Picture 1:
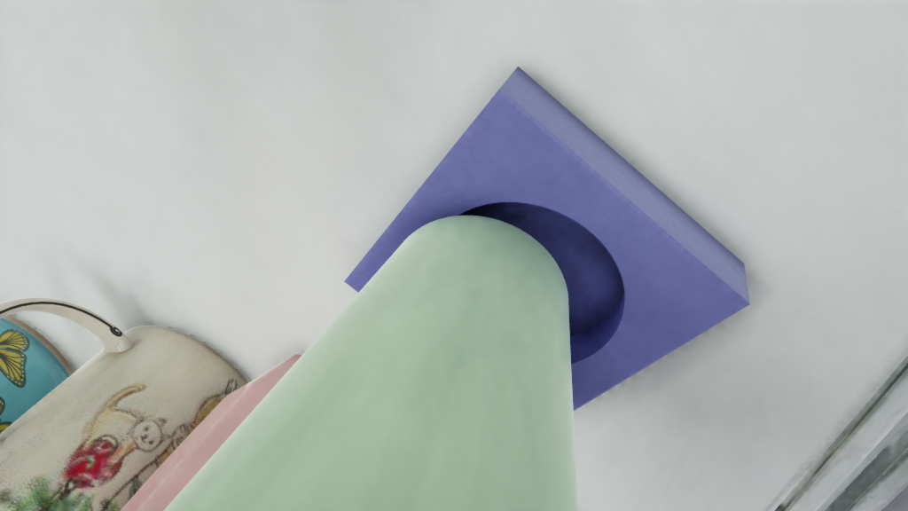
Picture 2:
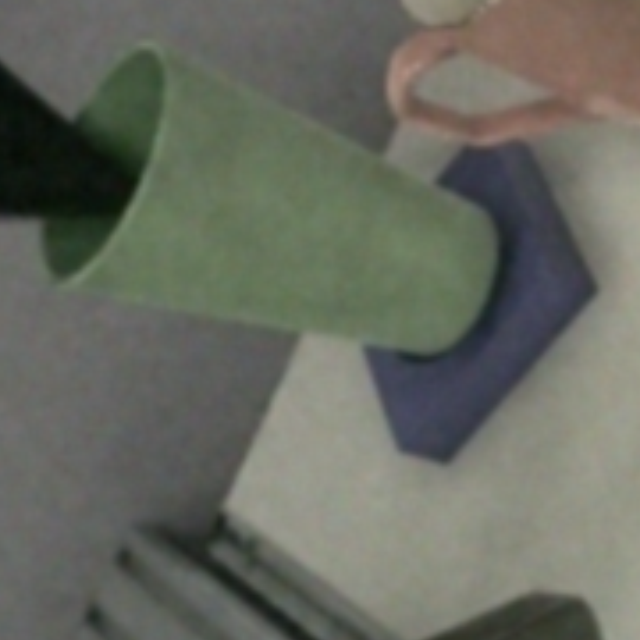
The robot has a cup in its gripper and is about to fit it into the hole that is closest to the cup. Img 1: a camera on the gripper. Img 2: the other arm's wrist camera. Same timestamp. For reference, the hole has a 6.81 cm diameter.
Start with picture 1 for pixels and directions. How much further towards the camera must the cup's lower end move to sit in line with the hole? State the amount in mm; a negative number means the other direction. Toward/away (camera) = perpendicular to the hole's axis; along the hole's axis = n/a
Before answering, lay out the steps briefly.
Picture 1: leading end at (478, 291), hole at (520, 292)
Picture 2: leading end at (454, 281), hole at (440, 282)
Let g be the gap along the axis, d the offset away from picture 1's camera, and s the offset to the right in picture 1
s ≈ -13.1 mm
In picture 1 it looks 4.9 mm out along the axis: 0.62 g + 0.78 d + 0.04 s = 4.9
In picture 2 it looks -4.4 mm out along the axis: 0.86 g - 0.09 d + 0.5 s = -4.4
Solving: g = 3.0 mm, d = 4.6 mm
Answer: 4.6
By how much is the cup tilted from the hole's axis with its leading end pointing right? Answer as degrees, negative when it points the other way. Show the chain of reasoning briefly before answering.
Leading end at (478, 291)
50 mm back along its center line: (439, 398)
If it were straight, that would be at (427, 397)
The difference has a component of 11.0 px right
At about 3.68 px/mm, that's 11.0 / 3.68 = 3.0 mm
Its tail end leans asin(3.0 / 50) = 3° that way, so its leading end points left
Answer: -3
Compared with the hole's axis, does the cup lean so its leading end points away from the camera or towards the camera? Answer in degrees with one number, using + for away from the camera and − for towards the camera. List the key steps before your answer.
If it were straight, the cup would be seen about 40° from end-on
It's seen about 38° from end-on
Its tail end leans 40 - 38 = 2° towards the camera, so its leading end points away from the camera
Answer: 2
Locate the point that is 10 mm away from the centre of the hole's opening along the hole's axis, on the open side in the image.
(513, 309)
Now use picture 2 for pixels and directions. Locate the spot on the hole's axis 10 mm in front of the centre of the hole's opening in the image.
(418, 274)
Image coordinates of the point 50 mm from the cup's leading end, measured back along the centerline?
(331, 239)
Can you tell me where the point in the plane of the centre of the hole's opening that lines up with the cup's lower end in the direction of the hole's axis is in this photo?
(460, 284)
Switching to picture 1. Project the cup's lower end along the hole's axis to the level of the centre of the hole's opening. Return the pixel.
(480, 286)
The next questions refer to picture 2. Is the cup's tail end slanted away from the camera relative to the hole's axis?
Yes
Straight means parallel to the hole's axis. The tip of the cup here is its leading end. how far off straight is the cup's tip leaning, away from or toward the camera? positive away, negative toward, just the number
-4°
